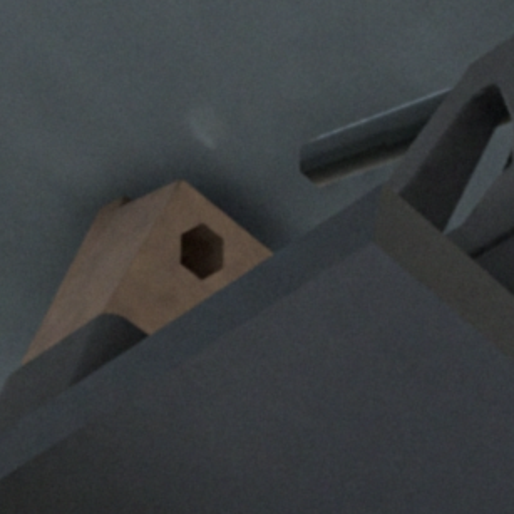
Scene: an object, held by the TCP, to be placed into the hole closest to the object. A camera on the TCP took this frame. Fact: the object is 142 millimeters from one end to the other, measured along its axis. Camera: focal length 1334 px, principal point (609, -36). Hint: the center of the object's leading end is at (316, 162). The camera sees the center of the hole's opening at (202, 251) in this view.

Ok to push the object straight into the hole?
No. Swing the object's back end 2.7° up in the image and 4.3° farther from the camera, pivoting on its leading end. Move the object 6.8 mm down in the image and 3.4 mm farther from the camera. Then slide it straight in.
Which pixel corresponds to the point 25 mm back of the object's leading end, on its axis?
(408, 130)
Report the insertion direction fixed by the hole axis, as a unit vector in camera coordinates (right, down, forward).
[-0.76, 0.36, 0.54]
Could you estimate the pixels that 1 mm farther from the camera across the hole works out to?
4.4
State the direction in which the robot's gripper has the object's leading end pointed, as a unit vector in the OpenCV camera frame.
[-0.74, 0.30, 0.61]
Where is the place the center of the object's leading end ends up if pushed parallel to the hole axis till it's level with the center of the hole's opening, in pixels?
(175, 224)
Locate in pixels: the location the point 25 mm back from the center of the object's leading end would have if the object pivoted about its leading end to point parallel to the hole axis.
(413, 120)
